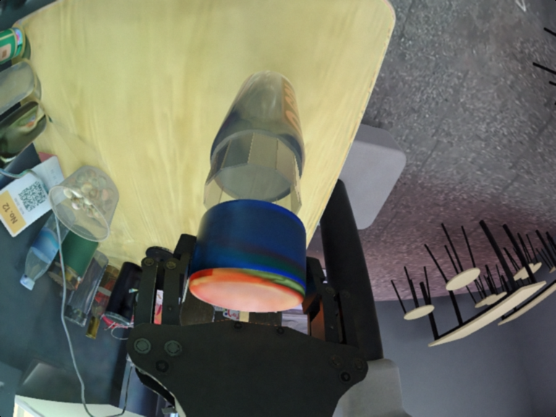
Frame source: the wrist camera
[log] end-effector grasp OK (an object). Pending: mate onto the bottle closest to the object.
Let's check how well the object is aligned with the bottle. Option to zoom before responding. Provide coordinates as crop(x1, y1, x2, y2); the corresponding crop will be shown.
crop(170, 160, 380, 370)
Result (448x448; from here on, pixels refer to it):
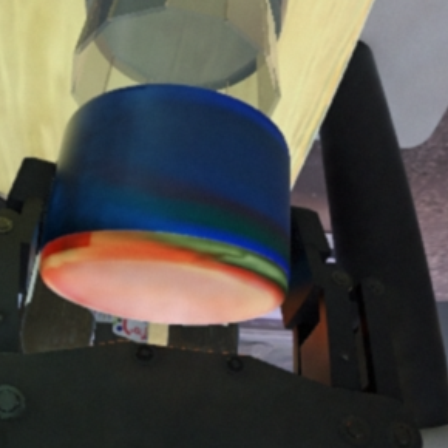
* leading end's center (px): (175, 155)
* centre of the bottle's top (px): (173, 95)
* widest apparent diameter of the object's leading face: 226 px
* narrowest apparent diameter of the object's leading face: 121 px
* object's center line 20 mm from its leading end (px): (168, 221)
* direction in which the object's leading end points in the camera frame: [0.03, -0.79, 0.61]
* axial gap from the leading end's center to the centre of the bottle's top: 7.3 mm
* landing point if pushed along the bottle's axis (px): (177, 135)
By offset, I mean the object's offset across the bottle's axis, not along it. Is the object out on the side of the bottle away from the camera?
Yes
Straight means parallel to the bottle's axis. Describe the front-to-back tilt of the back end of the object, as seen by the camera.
Leaning away from the camera
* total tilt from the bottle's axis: 7 degrees
